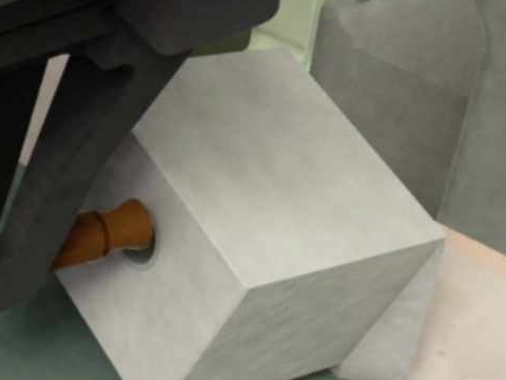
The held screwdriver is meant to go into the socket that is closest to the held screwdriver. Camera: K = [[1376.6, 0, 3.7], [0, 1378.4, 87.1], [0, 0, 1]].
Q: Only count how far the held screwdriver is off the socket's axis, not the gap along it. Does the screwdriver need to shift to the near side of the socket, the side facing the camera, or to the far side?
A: far

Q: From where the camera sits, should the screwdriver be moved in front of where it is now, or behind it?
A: behind

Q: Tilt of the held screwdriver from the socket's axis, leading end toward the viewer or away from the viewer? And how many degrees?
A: 12° toward

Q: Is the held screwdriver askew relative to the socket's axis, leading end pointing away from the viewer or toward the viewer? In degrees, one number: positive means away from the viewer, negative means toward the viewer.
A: -12

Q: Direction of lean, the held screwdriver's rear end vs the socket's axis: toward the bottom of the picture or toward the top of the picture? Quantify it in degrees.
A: 3° down

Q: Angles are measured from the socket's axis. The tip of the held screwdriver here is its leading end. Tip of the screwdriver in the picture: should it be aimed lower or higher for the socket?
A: lower

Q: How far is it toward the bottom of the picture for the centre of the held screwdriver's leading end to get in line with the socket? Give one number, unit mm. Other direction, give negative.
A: 2

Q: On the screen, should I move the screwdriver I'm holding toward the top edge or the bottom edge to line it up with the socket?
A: bottom
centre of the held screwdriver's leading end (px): (140, 222)
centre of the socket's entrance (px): (136, 235)
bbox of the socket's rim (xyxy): [117, 206, 155, 264]

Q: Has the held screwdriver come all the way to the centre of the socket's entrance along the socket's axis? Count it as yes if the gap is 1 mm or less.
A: no
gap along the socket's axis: 5 mm
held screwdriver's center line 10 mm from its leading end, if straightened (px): (98, 231)
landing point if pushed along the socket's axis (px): (159, 218)
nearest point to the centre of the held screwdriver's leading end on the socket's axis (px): (117, 239)
